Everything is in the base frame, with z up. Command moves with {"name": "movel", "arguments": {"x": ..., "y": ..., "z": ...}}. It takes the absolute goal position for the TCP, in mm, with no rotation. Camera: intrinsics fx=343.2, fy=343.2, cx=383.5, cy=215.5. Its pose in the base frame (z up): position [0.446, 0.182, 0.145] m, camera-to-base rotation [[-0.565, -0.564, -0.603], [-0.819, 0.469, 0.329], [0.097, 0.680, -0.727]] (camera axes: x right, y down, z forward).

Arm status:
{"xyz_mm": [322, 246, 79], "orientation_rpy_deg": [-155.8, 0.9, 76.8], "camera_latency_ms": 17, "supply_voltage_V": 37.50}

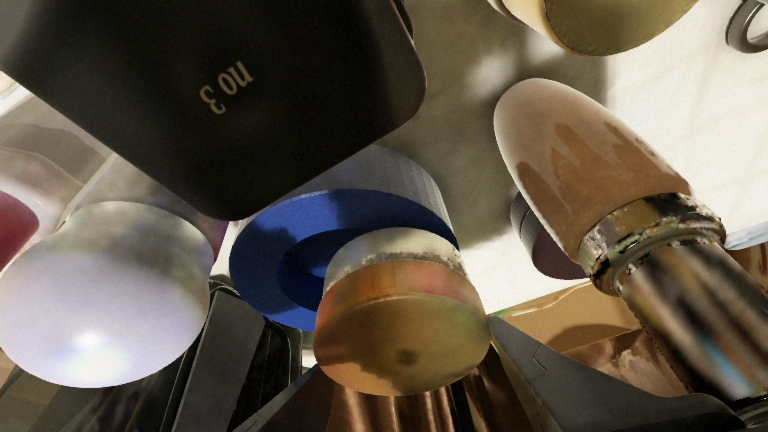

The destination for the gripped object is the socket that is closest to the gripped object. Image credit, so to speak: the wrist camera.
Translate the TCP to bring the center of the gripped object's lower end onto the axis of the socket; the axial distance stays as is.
{"name": "movel", "arguments": {"x": 330, "y": 269, "z": 79}}
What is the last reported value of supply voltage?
37.50 V
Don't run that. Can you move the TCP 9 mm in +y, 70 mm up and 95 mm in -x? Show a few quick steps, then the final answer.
Now at [322, 246, 79]
Move by [-95, 9, 70]
x: 322 - 95 = 227
y: 246 + 9 = 255
z: 79 + 70 = 149
=> {"name": "movel", "arguments": {"x": 227, "y": 255, "z": 149}}
